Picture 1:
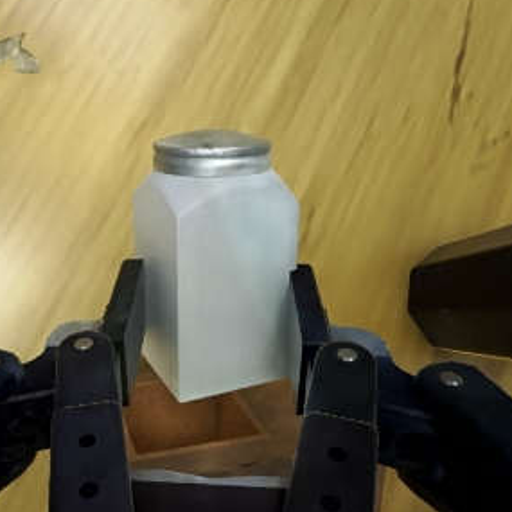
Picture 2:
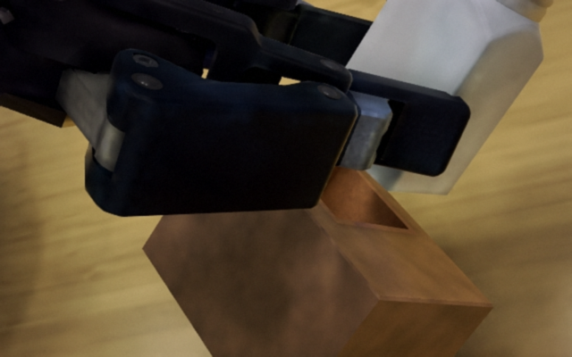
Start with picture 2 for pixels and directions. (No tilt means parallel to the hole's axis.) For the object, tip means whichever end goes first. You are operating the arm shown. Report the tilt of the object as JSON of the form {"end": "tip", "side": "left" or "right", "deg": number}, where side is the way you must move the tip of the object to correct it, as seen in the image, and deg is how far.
{"end": "tip", "side": "left", "deg": 2}
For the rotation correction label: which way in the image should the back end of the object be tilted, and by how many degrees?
Right, 2°
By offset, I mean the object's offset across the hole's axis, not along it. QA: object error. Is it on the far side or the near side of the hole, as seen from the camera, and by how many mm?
Near side, 7 mm
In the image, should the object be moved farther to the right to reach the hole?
No
